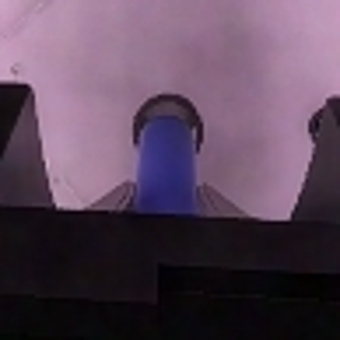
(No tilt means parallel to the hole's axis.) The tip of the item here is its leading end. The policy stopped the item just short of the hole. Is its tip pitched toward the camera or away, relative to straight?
Its tip is pitched toward the camera.
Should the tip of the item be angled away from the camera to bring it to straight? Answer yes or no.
yes
